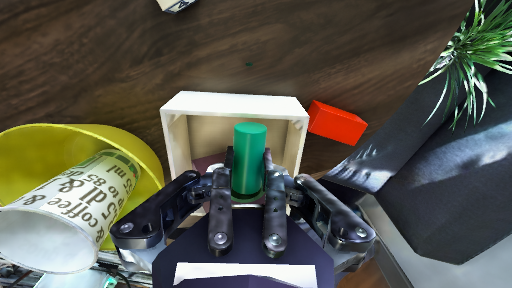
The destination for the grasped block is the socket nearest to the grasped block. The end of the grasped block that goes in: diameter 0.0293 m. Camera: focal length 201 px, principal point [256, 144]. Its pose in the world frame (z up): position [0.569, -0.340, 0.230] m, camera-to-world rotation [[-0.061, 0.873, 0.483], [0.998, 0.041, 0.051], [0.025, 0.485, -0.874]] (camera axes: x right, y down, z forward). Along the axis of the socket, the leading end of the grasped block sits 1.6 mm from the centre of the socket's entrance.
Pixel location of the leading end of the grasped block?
[246, 185]
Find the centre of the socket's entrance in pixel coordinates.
[244, 187]
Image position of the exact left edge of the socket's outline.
[227, 186]
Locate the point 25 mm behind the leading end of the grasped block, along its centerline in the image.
[247, 163]
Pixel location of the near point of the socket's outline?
[243, 199]
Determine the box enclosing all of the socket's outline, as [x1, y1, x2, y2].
[227, 176, 261, 199]
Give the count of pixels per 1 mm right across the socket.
1.0
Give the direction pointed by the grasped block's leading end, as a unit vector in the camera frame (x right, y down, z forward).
[-0.06, 0.91, 0.40]
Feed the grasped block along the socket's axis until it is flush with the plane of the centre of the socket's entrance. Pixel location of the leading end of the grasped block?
[246, 186]
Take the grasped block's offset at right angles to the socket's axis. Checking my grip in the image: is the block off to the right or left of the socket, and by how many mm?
Right, 2 mm
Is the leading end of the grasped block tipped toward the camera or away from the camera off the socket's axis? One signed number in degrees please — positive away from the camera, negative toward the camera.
-5.3
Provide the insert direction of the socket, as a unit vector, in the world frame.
[1.00, 0.00, 0.00]
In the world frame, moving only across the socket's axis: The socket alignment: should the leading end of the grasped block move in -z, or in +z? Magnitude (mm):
0 mm
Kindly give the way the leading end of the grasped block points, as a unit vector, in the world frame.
[1.00, 0.00, 0.09]
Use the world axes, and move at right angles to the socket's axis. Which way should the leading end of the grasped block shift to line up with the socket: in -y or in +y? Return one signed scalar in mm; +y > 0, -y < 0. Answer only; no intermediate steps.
-2
